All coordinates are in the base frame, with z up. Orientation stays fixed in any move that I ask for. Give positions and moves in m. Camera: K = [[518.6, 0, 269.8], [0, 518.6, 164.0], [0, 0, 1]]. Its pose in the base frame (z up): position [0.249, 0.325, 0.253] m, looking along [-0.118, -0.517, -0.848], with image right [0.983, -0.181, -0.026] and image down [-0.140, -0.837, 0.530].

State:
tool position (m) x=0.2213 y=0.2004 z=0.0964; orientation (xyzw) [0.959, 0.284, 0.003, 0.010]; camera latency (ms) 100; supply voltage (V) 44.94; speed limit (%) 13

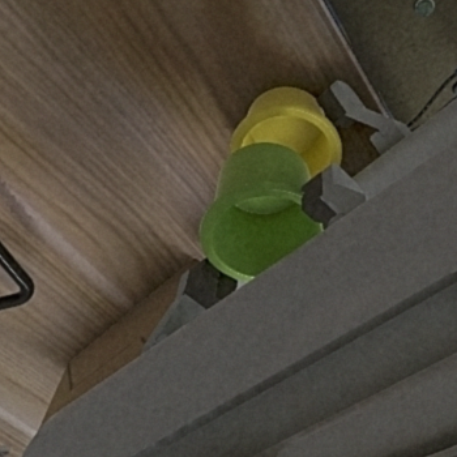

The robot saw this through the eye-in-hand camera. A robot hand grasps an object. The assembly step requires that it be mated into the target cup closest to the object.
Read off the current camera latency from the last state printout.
100 ms

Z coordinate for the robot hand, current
0.0964 m

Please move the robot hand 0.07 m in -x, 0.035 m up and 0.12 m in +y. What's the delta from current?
x=-0.0700 y=0.1200 z=0.0350
